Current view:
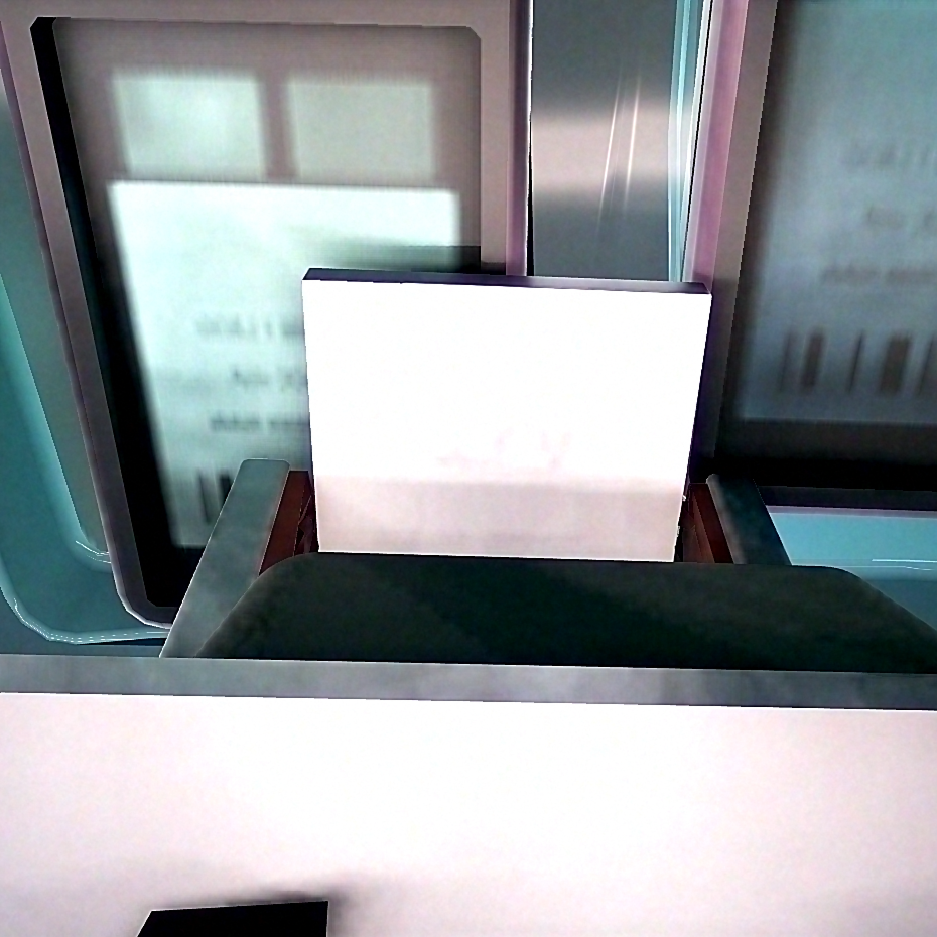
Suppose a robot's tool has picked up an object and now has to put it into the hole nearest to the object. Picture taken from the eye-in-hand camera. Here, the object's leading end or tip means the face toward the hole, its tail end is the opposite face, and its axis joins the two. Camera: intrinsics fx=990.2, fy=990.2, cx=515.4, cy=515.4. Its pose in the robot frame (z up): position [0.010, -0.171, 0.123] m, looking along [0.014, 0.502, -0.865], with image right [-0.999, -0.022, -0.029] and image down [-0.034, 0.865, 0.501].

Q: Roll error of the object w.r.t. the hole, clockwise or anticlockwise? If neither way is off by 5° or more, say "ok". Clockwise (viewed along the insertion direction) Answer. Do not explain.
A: ok

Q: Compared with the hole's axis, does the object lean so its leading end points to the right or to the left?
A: Left

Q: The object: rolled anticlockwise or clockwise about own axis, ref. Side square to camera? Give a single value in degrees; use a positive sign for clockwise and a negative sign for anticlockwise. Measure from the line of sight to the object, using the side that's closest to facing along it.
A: 3

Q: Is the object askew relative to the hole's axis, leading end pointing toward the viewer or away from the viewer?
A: Away

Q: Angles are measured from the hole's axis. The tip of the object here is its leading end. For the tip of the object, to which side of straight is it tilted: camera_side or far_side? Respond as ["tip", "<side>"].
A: ["tip", "far_side"]

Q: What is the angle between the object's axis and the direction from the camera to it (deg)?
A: 31°

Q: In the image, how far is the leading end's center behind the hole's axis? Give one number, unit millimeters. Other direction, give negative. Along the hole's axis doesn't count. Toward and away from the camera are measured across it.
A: 14.5

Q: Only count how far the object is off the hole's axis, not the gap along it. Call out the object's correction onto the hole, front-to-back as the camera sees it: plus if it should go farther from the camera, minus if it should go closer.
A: -14.5 mm

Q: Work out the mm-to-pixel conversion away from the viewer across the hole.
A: 8.1

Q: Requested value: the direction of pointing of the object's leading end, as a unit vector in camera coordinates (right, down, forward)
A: [-0.02, -0.49, 0.87]

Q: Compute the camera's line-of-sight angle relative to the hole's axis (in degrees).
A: 26°

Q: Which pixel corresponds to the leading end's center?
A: [496, 547]

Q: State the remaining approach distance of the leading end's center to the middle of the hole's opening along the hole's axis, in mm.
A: 2.2 mm

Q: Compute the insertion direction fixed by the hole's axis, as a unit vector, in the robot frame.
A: [0.00, 0.00, -1.00]

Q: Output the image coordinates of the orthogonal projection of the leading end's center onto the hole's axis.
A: [284, 369]

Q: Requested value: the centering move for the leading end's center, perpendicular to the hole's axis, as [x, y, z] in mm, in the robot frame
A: [23.8, -22.3, 0.0]

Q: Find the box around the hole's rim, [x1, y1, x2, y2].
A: [25, 11, 486, 619]

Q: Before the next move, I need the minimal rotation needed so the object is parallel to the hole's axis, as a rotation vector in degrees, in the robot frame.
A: [-1, 3, 0]

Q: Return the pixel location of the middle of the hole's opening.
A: [288, 361]

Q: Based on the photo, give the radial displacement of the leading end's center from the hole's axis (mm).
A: 32.6 mm
